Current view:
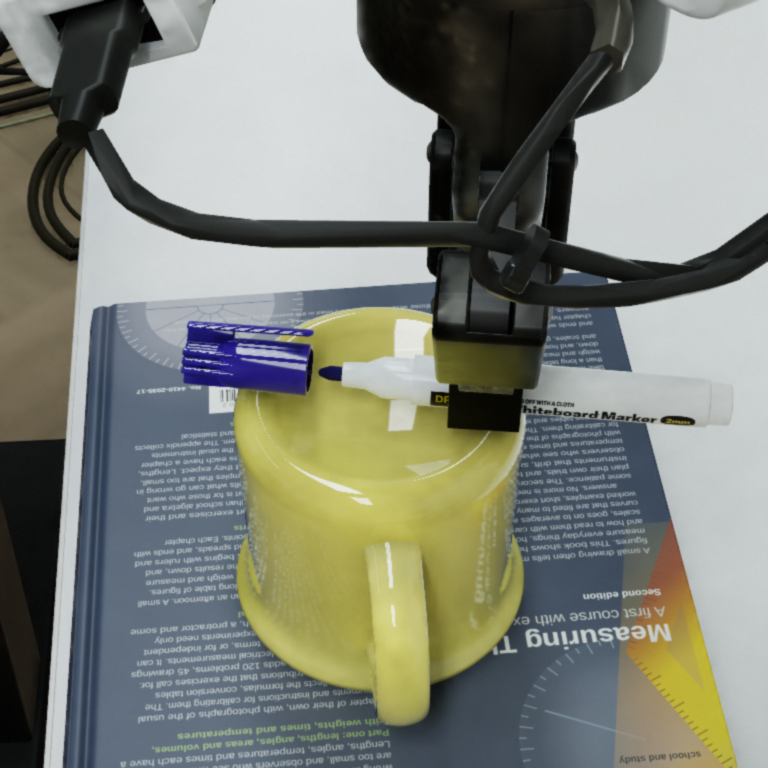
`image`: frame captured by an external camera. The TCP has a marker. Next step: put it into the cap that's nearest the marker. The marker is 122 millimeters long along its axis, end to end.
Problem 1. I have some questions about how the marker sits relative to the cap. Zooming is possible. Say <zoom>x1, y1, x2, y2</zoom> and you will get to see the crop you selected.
<zoom>290, 310, 410, 430</zoom>
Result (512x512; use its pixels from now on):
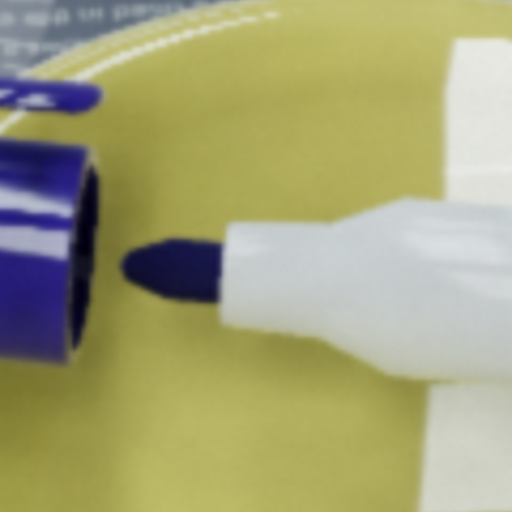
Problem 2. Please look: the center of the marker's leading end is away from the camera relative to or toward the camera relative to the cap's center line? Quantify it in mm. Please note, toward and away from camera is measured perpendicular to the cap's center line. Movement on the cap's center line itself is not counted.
Hard to tell from this view: probably between 8.0 mm toward and 4.0 mm away. I'd look again from closer, or from another side.
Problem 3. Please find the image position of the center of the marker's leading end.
[119, 264]
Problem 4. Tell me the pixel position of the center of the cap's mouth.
[83, 257]
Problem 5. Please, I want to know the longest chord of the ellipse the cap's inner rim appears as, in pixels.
187 px
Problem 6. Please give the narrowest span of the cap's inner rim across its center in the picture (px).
21 px
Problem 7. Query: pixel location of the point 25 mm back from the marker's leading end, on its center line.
[476, 293]
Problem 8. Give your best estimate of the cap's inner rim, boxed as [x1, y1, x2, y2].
[69, 164, 97, 350]
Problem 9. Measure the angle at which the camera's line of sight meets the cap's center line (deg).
84 degrees
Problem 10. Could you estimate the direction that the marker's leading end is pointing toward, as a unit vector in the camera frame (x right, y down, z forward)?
[-0.99, -0.08, 0.06]
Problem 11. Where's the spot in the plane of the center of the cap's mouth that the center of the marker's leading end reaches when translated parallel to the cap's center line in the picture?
[80, 261]
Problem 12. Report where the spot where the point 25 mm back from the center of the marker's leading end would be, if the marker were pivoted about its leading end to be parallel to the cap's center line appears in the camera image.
[475, 299]
